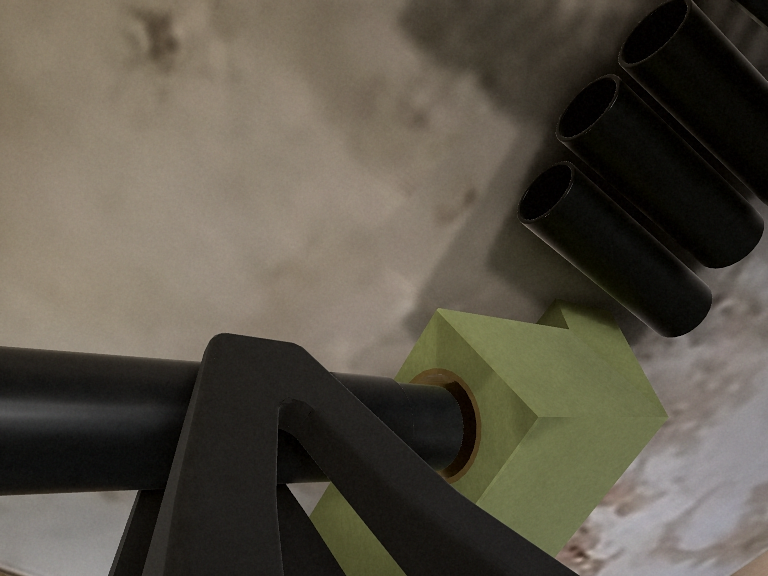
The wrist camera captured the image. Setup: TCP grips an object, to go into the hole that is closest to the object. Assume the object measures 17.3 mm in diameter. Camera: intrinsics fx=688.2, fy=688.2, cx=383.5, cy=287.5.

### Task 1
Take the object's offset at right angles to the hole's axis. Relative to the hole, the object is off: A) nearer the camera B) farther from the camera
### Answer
A

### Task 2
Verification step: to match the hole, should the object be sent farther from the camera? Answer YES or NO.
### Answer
YES

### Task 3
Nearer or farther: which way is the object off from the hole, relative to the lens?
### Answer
Nearer

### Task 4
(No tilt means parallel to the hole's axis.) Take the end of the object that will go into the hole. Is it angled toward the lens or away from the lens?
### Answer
Toward the lens
